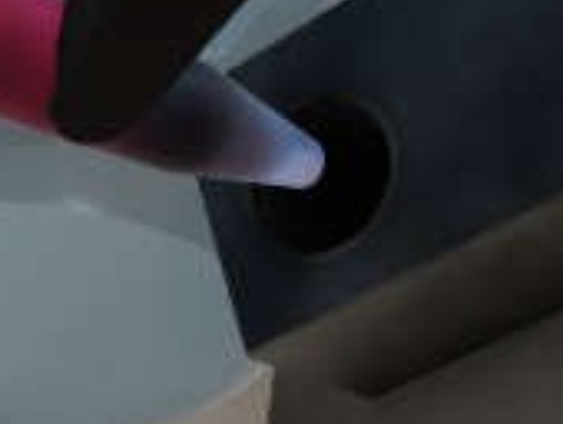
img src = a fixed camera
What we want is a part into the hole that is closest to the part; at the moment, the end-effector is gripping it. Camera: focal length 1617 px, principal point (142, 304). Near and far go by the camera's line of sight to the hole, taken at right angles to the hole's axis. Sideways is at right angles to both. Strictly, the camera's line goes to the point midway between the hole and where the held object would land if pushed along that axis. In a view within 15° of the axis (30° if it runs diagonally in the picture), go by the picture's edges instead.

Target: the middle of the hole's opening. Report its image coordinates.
(318, 175)
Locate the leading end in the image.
(303, 163)
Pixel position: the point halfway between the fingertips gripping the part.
(41, 118)
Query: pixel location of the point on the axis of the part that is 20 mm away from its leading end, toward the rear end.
(164, 109)
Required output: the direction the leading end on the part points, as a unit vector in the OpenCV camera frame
[0.62, 0.15, 0.77]
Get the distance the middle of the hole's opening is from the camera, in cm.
14.6 cm
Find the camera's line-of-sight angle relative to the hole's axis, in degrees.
35
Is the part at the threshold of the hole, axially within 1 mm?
No
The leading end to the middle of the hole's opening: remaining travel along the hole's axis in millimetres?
3 mm
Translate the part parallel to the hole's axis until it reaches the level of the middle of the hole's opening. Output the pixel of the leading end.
(321, 173)
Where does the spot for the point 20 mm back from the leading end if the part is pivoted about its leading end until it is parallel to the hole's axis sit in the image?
(170, 92)
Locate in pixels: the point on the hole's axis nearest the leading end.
(300, 165)
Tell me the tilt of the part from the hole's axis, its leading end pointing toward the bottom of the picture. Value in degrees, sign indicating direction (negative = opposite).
-4
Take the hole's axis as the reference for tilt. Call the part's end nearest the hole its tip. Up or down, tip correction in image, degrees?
Down 4°
